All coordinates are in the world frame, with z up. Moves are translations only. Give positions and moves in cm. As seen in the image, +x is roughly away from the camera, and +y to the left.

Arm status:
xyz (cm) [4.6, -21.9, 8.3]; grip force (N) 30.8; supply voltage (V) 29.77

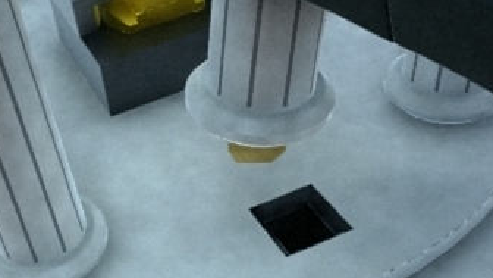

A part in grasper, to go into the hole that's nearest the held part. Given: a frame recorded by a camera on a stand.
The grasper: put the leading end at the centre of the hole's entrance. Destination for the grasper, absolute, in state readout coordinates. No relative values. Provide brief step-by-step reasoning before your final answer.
Now at [4.6, -21.9, 8.3]
Move by [-0.5, -0.9, -1.5]
x: 4.6 - 0.5 = 4.1
y: -21.9 - 0.9 = -22.8
z: 8.3 - 1.5 = 6.8
Final answer: [4.1, -22.8, 6.8]
